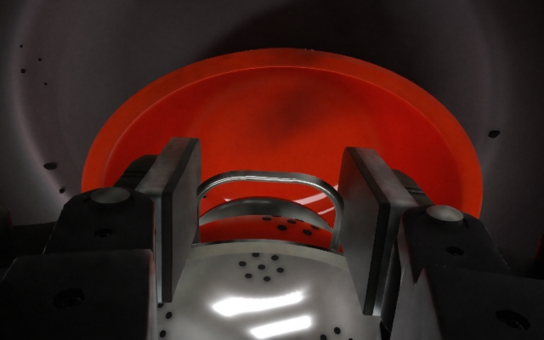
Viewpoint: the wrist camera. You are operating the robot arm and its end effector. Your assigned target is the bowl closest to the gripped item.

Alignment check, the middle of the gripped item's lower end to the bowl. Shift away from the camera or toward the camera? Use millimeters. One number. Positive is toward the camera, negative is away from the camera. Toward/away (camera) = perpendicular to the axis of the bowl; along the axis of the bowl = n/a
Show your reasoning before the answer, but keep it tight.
Leading end at (262, 252), bowl at (280, 229)
Gap along the axis ≈ 19.7 mm
Pushed straight in, it lands at (263, 214)
Its miss has a component of 14.9 px toward the camera
Scale that way ≈ 1.66 px/mm
Offset = 14.9 / 1.66 = 9.0 mm
=> -9.0
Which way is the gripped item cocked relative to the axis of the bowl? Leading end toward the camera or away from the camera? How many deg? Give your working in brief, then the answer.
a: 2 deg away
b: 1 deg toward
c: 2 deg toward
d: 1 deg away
Leading end at (262, 252)
30 mm back along its center line: (259, 323)
If it were straight, that would be at (259, 325)
The difference has a component of 1.7 px toward the camera
At about 1.67 px/mm, that's 1.7 / 1.67 = 1.0 mm
Its rear end leans asin(1.0 / 30) = 2° that way, so its leading end points away from the camera
=> a
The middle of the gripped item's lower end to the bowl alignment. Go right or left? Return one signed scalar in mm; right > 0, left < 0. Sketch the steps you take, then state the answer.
Leading end at (262, 252), bowl at (280, 229)
Gap along the axis ≈ 19.7 mm
Pushed straight in, it lands at (263, 214)
Its miss has a component of 17.8 px left
Scale that way ≈ 2.43 px/mm
Offset = 17.8 / 2.43 = 7.3 mm
=> +7.3
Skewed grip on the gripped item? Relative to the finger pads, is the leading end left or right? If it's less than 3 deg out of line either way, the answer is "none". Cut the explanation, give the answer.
none
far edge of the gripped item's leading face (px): (262, 298)
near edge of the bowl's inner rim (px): (286, 62)
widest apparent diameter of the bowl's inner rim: 378 px
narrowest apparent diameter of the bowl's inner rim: 263 px
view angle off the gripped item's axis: 49 deg
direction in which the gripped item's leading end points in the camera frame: [0.01, -0.63, 0.78]
